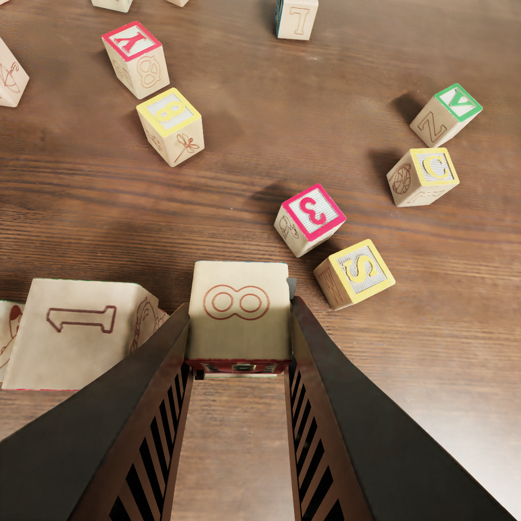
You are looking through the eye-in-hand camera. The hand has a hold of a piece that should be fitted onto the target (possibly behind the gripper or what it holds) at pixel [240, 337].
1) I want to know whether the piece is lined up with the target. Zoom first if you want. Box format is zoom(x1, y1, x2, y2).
zoom(160, 270, 340, 450)
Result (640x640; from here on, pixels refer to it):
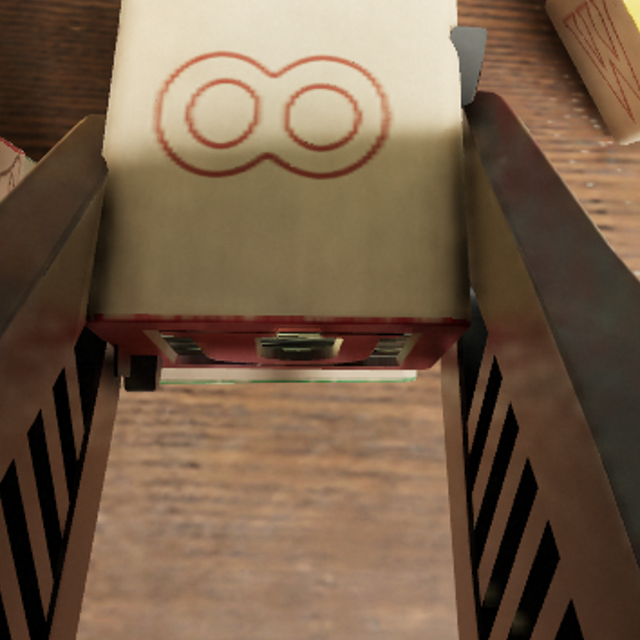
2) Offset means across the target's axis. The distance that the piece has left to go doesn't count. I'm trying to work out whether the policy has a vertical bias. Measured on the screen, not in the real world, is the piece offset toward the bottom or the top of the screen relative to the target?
Top
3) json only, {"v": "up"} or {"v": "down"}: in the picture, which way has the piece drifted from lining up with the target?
{"v": "up"}
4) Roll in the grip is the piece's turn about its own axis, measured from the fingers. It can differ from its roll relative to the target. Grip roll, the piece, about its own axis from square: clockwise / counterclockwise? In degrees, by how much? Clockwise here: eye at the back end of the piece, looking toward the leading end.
clockwise, 2 deg
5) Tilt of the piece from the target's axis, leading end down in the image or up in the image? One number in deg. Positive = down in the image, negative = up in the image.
10
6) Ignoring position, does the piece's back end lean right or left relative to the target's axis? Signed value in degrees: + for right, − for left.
-4
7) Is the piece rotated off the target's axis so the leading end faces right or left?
right
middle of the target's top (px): [288, 239]
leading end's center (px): [289, 220]
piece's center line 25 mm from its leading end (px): [285, 146]
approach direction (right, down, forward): [-0.12, 0.30, 0.94]
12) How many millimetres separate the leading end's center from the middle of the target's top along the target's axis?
Unclear when looking along the axis: about 0 to 13 mm. A look from the side would settle it.
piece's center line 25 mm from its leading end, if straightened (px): [305, 201]
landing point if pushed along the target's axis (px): [286, 223]
